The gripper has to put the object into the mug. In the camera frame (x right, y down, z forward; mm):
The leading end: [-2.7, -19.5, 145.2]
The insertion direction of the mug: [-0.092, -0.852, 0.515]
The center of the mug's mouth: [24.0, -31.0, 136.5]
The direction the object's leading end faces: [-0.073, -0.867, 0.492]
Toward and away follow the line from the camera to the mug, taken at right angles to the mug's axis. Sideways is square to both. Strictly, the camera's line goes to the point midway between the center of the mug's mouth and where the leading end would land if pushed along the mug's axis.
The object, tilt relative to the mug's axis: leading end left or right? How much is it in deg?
Right, 1°

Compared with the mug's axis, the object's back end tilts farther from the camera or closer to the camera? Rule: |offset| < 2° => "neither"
neither

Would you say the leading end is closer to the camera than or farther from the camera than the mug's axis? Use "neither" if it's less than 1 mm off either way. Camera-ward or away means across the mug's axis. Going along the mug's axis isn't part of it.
Farther

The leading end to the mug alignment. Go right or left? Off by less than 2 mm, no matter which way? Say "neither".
Right
